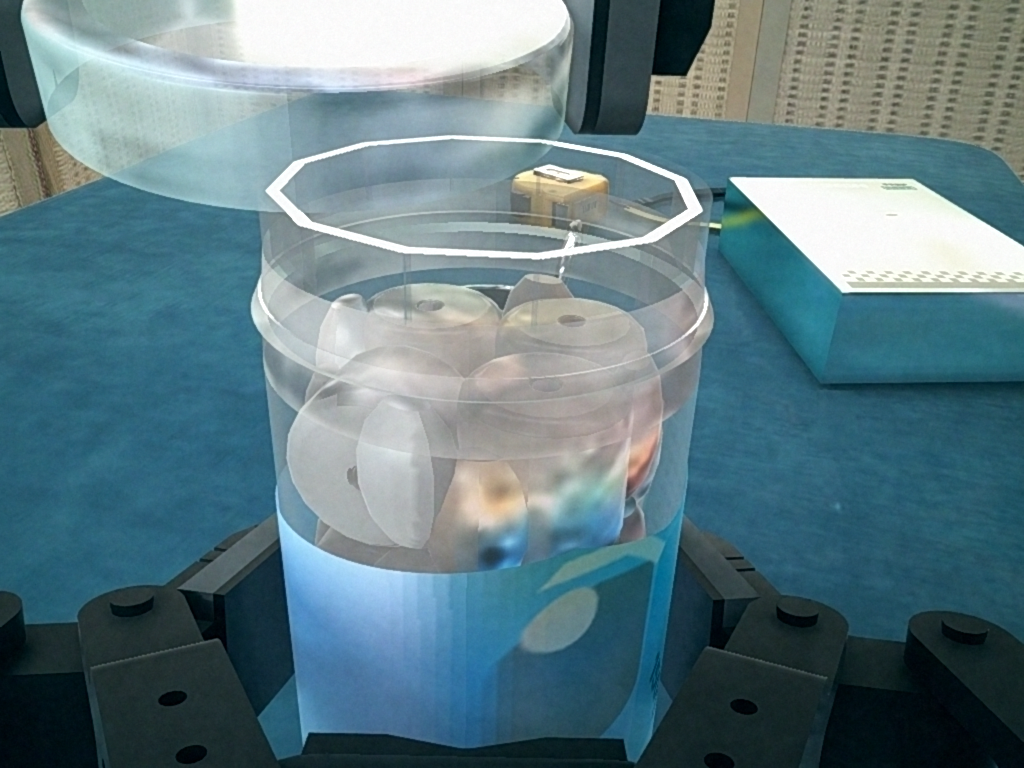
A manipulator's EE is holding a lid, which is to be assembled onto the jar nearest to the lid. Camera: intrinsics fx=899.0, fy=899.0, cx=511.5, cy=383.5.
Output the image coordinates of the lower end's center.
(318, 94)

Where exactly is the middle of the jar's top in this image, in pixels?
(492, 181)

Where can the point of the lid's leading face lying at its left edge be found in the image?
(56, 85)

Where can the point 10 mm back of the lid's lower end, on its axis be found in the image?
(312, 1)

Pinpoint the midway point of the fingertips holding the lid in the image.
(317, 85)

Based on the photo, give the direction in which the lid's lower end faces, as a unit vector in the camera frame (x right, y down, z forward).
[-0.08, 0.78, 0.62]

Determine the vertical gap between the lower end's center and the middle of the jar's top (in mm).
9.0

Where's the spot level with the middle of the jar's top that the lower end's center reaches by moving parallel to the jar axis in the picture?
(324, 174)

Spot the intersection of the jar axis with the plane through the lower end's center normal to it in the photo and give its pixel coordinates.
(493, 101)

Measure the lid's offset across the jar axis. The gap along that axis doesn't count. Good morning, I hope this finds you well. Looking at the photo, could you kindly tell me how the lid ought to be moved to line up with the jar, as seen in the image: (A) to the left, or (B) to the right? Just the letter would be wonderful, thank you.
B

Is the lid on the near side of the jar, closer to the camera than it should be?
No

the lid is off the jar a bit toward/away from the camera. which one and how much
away, 3.6 mm

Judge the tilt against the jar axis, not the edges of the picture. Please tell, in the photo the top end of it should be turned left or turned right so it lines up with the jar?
left

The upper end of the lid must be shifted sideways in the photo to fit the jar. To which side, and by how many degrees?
Left, 1.9°

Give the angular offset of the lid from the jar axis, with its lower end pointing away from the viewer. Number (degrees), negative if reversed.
+10.3

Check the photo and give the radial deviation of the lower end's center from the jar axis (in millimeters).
19.7
